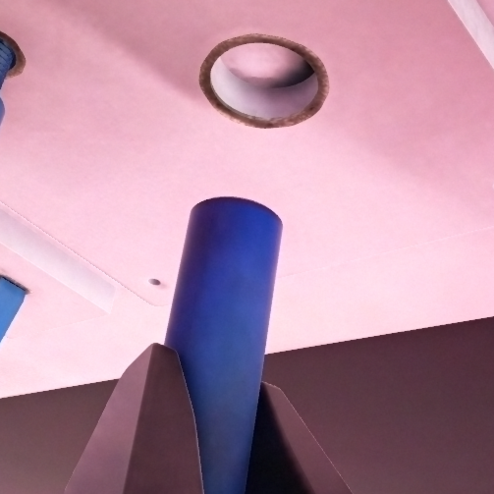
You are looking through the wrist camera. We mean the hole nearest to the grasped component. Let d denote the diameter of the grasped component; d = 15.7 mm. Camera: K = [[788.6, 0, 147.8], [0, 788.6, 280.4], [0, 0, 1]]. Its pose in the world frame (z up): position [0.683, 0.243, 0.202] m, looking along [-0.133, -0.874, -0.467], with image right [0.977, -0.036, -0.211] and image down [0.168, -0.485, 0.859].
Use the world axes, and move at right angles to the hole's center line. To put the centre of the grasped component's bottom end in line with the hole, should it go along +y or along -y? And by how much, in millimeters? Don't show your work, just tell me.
+y, 8.4 mm
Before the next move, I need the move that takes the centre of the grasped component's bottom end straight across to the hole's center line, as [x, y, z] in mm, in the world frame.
[0.5, 8.4, 0.0]
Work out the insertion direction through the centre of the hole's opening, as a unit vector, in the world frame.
[0.00, 0.00, -1.00]
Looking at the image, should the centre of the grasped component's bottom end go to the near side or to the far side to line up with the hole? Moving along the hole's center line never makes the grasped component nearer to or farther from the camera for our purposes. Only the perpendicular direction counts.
near side
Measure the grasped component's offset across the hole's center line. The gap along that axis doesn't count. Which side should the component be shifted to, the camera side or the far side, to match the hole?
The camera side, 8.4 mm.
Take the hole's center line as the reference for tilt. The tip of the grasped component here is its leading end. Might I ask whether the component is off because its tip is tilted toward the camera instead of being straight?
Yes
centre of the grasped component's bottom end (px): (236, 219)
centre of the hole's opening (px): (263, 83)
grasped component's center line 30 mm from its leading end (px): (207, 389)
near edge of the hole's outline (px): (270, 43)
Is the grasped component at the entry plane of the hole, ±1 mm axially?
no
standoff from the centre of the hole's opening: 22.8 mm
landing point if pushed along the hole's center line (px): (256, 116)
